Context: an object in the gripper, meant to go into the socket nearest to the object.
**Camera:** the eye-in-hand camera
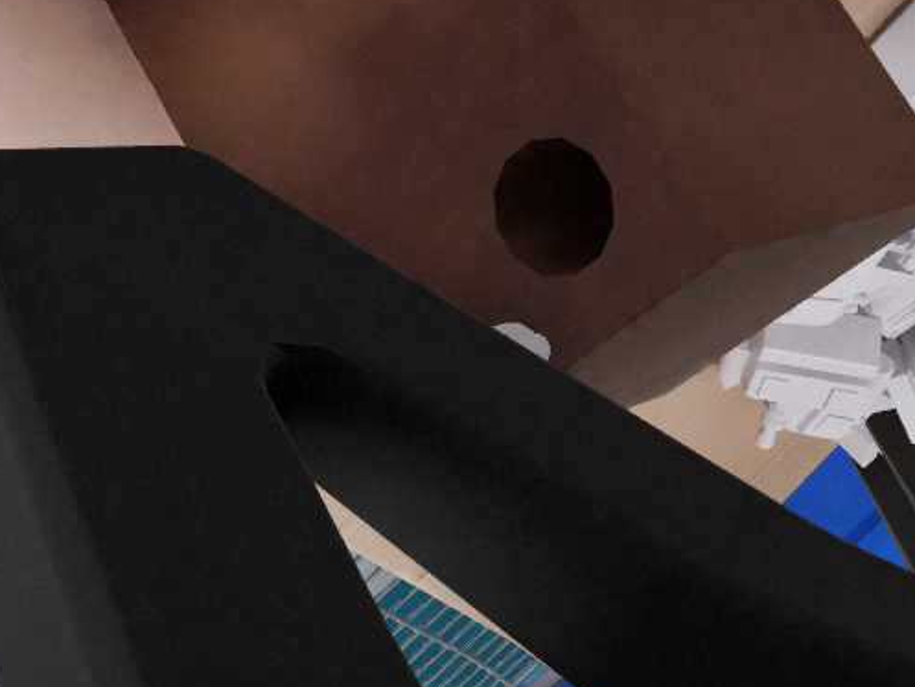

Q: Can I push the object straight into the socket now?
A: Not yet. Move the object 9.3 mm toward the top of the picture and 2.7 mm further from the camera. Then slide it straight in.
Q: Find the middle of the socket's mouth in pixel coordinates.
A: (552, 207)
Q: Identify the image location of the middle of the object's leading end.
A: (536, 349)
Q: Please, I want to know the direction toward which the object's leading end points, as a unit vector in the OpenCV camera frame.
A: [0.59, -0.09, 0.80]
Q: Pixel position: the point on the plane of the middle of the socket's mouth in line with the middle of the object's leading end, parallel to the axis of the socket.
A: (615, 325)
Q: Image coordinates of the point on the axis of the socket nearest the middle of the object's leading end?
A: (470, 222)
